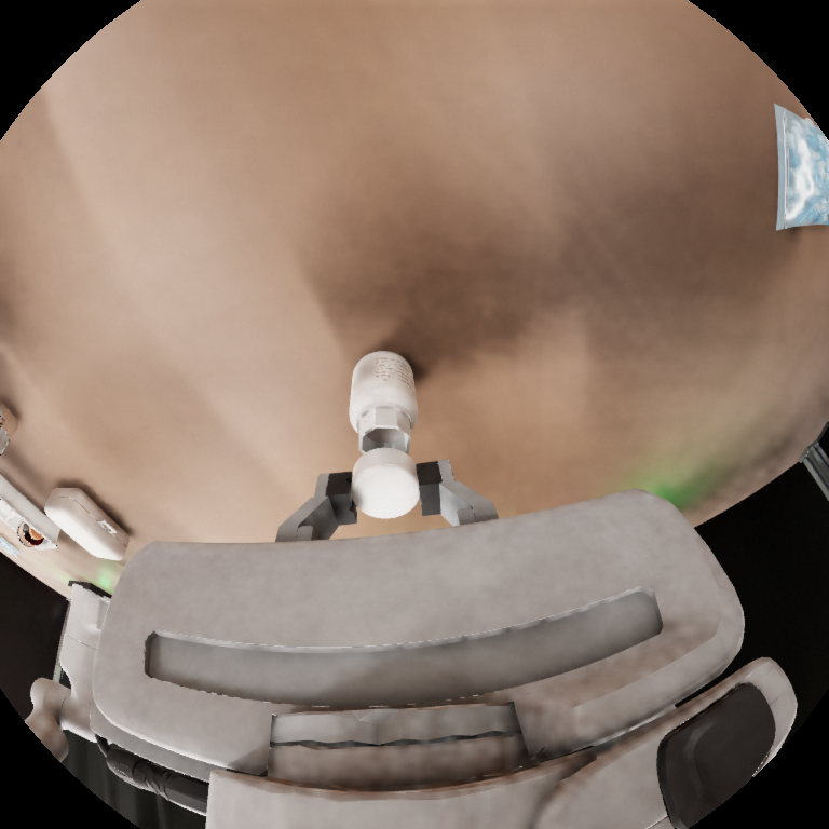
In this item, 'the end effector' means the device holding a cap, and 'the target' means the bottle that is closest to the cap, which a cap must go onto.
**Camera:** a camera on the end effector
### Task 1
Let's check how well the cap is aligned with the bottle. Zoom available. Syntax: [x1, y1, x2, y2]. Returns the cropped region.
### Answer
[320, 380, 460, 520]
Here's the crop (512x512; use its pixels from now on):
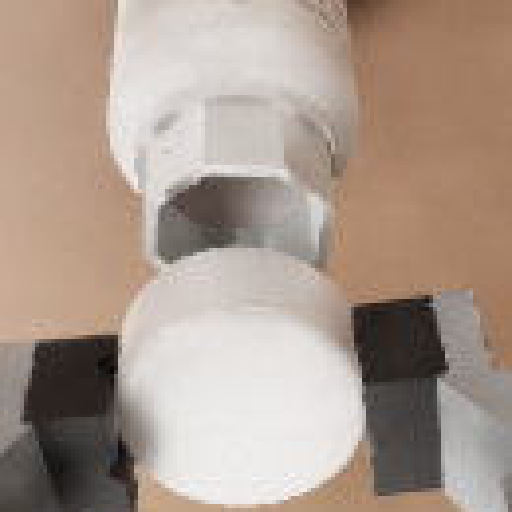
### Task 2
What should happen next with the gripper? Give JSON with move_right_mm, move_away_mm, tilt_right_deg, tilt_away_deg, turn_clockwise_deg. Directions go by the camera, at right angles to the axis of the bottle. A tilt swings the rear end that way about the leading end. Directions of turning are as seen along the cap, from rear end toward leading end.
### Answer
{"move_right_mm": 0.2, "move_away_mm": -13.3, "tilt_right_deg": 1, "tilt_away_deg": 16, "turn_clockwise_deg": 0}
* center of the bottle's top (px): (237,234)
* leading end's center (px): (240,346)
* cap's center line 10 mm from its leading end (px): (241,395)
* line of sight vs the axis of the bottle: 47°
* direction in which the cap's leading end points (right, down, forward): [-0.08, -0.44, 0.90]
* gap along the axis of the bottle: 6.5 mm
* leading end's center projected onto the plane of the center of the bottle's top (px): (238,306)
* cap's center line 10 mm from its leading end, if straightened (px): (242,411)
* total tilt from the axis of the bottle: 16°
